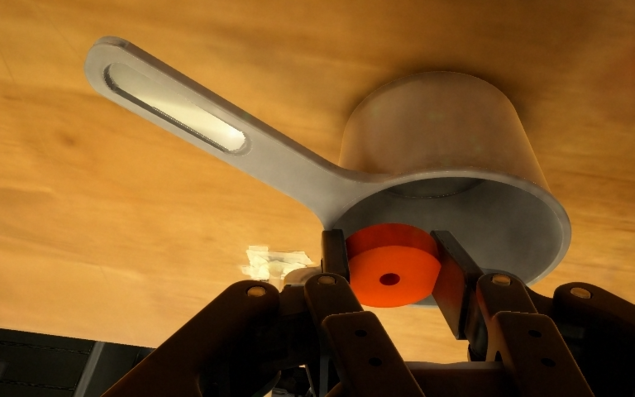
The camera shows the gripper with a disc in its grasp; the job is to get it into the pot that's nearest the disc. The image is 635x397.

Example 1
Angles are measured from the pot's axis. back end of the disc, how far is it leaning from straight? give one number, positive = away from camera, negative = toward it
-4.5°
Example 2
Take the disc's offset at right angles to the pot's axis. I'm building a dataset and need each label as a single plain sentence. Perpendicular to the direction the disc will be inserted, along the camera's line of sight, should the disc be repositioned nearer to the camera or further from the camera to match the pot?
It should be repositioned further from the camera.
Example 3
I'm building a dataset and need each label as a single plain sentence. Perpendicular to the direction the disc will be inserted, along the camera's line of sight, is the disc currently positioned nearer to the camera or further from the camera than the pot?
It is positioned nearer to the camera.
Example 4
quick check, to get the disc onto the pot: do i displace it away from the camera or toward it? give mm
away from the camera, 3.7 mm
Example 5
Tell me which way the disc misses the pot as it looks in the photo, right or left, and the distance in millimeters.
Left, 18.8 millimeters
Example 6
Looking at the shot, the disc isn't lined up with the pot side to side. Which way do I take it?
Right
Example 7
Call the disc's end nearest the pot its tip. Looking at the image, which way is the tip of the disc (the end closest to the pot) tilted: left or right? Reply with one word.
left
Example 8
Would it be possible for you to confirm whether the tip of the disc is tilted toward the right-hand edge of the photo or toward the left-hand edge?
It is tilted toward the left-hand edge.
